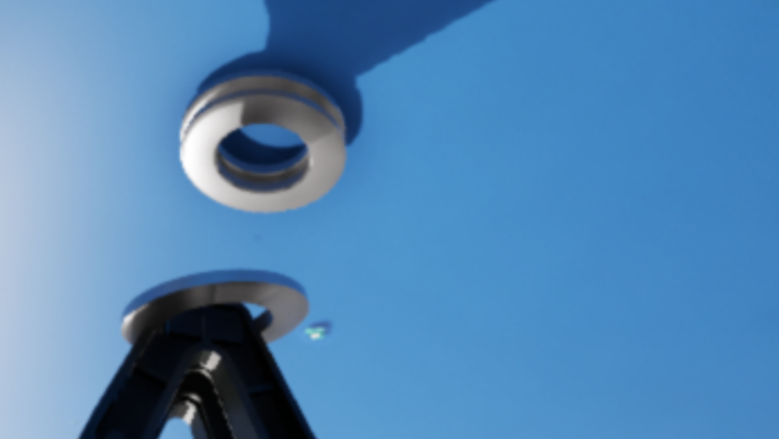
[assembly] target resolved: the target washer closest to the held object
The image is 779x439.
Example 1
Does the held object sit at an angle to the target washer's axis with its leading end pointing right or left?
left
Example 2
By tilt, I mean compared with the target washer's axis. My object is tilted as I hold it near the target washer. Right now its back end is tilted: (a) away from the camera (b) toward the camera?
a
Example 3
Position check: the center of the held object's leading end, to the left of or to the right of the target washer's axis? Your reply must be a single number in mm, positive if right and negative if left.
-6.7
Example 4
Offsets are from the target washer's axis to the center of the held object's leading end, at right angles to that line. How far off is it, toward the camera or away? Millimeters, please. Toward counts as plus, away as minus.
-3.5 mm
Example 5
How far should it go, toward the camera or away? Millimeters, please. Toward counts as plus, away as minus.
+3.5 mm
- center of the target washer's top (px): (262, 160)
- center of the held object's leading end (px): (214, 309)
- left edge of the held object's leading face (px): (120, 320)
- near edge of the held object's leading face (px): (219, 269)
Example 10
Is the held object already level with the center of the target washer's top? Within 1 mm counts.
no
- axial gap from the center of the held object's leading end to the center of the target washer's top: 30.7 mm
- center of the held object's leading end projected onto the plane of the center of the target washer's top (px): (225, 171)
